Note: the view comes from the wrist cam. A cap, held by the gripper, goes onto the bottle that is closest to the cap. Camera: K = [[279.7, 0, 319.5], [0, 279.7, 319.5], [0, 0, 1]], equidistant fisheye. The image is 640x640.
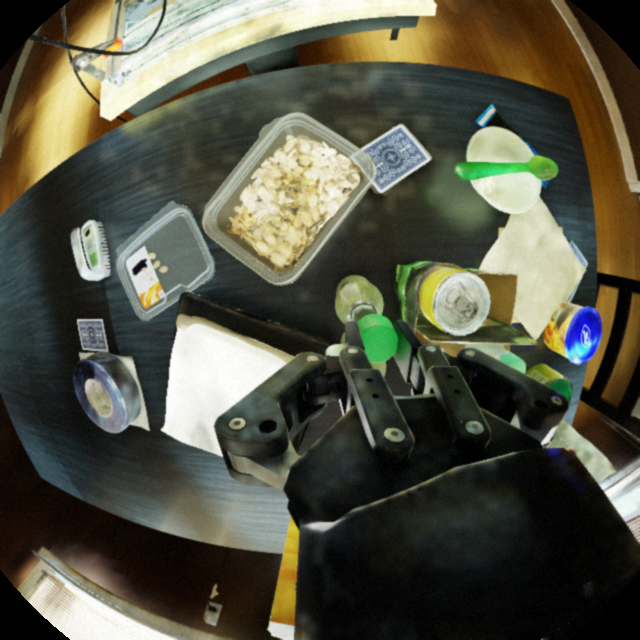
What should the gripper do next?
Tilt the cap's tail end 4 deg left and 10 deg toward the top of the picture, pivoting on its leading end. Shift the cap 1.5 mm left. Then guide it straight on.
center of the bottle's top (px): (365, 320)
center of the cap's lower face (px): (372, 331)
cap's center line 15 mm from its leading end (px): (377, 342)
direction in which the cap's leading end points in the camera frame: [0.00, -0.39, 0.92]
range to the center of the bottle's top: 21.1 cm

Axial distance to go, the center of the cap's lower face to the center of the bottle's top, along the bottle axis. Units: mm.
Can't tell exactly when looking along the axis: probably 19 to 41 mm. A look from the side would help.
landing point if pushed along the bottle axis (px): (367, 319)
